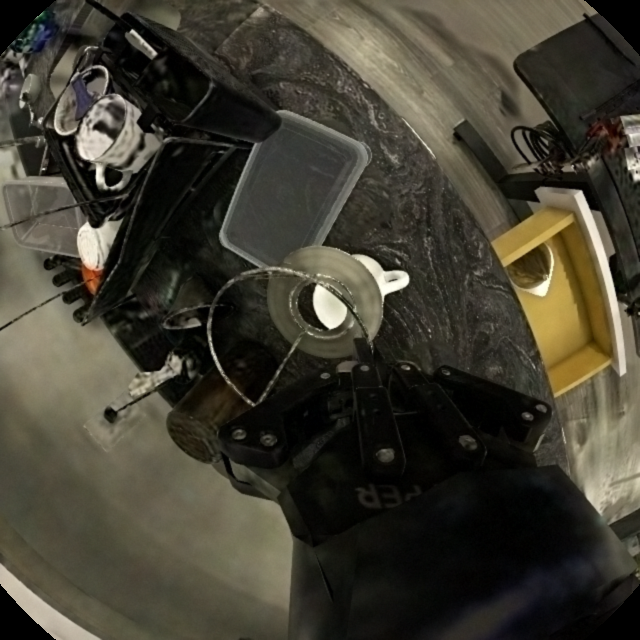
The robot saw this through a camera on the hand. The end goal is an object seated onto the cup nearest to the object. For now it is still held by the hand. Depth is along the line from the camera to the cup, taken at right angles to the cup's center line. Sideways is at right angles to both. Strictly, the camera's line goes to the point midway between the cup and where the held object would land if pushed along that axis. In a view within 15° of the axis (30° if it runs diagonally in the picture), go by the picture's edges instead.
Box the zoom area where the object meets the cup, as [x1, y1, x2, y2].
[210, 130, 500, 420]
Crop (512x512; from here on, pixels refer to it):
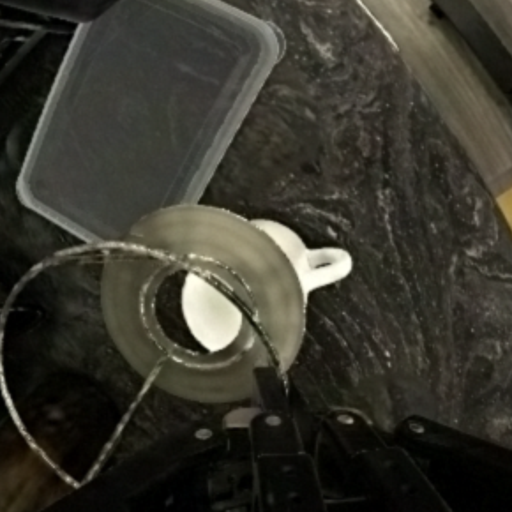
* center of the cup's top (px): x=241, y=307
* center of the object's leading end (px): x=197, y=311
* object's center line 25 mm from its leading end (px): x=180, y=334
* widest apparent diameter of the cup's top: 126 px
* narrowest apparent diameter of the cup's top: 113 px
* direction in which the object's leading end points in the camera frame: [0.30, -0.43, 0.85]

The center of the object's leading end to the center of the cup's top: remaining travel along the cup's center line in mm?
Hard to tell at this size: about 65 to 97 mm. A closer look would help.
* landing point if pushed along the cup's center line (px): x=233, y=259
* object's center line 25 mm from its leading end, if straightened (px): x=181, y=334

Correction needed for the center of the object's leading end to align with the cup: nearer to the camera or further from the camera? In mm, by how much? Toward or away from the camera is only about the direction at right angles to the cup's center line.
24.8 mm further

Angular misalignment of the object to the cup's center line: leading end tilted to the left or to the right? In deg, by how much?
1 degree right
